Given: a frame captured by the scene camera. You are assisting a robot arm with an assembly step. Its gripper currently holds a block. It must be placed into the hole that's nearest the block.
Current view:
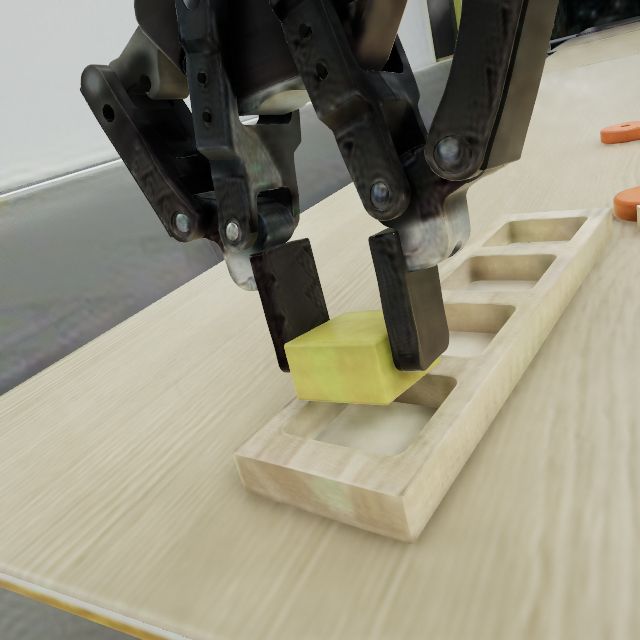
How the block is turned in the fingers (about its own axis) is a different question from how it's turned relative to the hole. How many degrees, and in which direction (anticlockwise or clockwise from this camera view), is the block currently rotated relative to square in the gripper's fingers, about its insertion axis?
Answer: 5°, clockwise

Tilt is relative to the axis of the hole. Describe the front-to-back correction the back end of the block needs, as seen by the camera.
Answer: Leaning toward the camera

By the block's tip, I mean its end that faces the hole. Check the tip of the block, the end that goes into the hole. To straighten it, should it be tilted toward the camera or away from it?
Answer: Away from it

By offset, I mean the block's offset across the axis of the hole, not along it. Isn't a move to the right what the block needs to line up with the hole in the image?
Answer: No

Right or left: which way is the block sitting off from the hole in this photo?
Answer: right

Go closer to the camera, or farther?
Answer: Closer.

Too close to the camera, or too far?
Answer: Too far.

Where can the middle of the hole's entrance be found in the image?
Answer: [370, 404]

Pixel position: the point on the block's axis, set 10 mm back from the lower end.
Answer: [362, 349]

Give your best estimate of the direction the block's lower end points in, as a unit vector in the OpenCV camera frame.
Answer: [0.24, 0.95, 0.21]

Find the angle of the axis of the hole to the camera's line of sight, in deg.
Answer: 60

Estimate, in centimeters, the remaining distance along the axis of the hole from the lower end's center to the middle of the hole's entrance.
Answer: 0.51 cm

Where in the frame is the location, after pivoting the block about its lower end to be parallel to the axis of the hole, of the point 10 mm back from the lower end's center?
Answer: [363, 351]

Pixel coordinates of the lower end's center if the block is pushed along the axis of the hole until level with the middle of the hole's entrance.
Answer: [374, 396]

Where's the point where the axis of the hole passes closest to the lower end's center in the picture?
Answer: [367, 388]

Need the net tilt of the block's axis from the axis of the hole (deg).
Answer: 9
